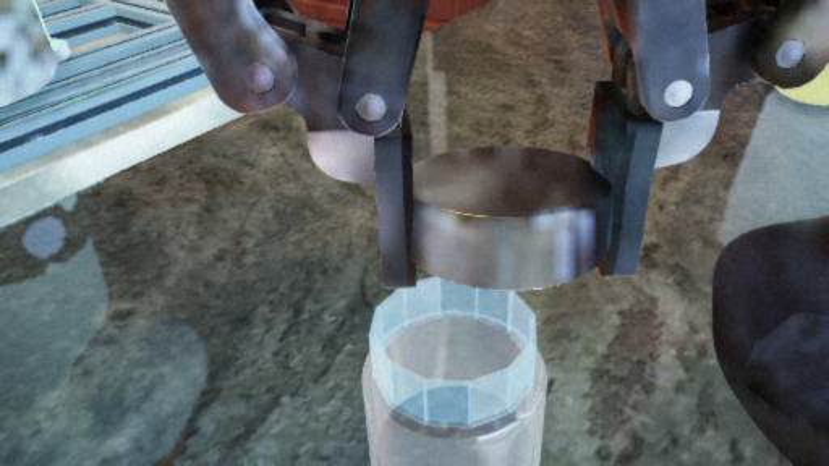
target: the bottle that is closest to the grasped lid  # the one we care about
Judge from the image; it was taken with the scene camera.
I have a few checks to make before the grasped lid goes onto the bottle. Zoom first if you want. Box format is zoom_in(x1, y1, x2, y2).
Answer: zoom_in(380, 76, 770, 466)
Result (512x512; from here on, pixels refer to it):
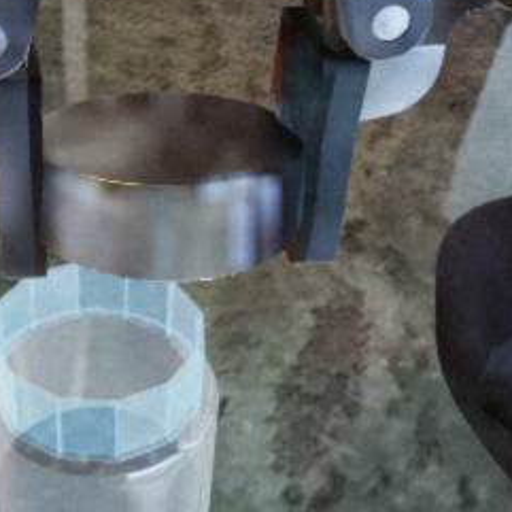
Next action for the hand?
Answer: Swing the grasped lid's upper end 8.7° towards the camera, pivoting on its lower end. Shift the grasped lid 10.8 mm left and 8.8 mm towards the camera. Then guide it straight on.
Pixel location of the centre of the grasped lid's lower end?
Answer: (161, 220)
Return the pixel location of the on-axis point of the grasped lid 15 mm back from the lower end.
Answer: (163, 134)
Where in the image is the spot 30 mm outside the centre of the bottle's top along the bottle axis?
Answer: (93, 174)
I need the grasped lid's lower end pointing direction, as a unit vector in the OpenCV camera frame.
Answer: [0.03, 0.91, 0.42]
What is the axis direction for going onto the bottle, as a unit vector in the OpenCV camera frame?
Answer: [0.04, 0.83, 0.55]
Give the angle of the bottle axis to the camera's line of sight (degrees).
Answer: 49.1°
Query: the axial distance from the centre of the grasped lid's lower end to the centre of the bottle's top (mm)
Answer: 15.8 mm
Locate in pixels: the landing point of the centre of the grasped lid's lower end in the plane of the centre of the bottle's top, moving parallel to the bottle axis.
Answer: (159, 295)
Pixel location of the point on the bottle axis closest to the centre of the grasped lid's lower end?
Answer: (94, 250)
